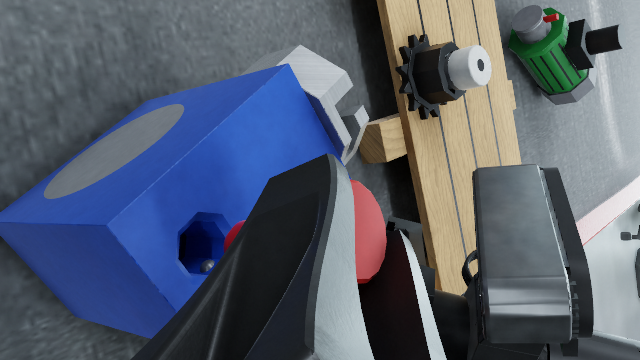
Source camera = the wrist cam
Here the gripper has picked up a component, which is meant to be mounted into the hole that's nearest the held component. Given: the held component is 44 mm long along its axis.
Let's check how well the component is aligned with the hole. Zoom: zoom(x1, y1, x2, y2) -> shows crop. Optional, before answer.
zoom(100, 50, 410, 360)
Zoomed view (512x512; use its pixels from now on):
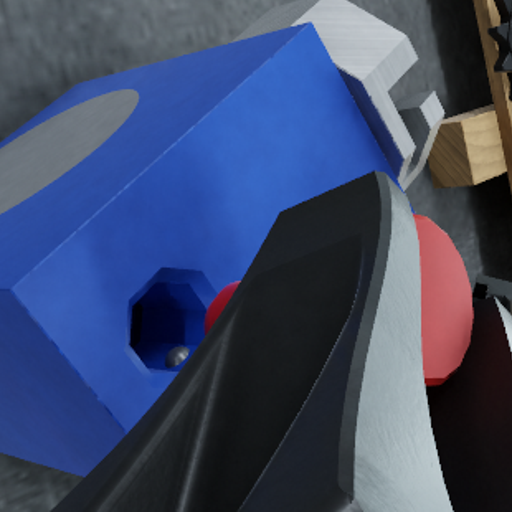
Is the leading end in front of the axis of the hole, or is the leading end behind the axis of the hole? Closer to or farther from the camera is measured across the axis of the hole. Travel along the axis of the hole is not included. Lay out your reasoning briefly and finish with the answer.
Leading end at [228, 328], hole at [177, 327]
Gap along the axis ≈ 12.6 mm
Pushed straight in, it lands at [187, 326]
Its miss has a component of 9.9 px away from the viewer
Scale that way ≈ 4.43 px/mm
Offset = 9.9 / 4.43 = 2.2 mm
=> behind
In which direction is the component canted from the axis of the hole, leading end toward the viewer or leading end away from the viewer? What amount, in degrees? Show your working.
If it were straight, the component would be seen about 38° from end-on
It's seen about 43° from end-on
Its rear end leans 43 - 38 = 5° away from the viewer, so its leading end points toward the viewer
=> toward, 5°
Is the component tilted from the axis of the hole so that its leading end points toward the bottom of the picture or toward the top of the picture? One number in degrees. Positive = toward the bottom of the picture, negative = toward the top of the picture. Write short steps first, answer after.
Leading end at [228, 328]
30 mm back along its center line: [357, 308]
If it were straight, that would be at [347, 335]
The difference has a component of 27.2 px toward the top of the picture
At about 6.34 px/mm, that's 27.2 / 6.34 = 4.3 mm
Its rear end leans asin(4.3 / 30) = 8° that way, so its leading end points toward the bottom of the picture
=> 8
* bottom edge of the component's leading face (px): [229, 366]
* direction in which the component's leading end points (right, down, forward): [-0.77, 0.18, 0.61]
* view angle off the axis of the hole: 35°
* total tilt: 10°
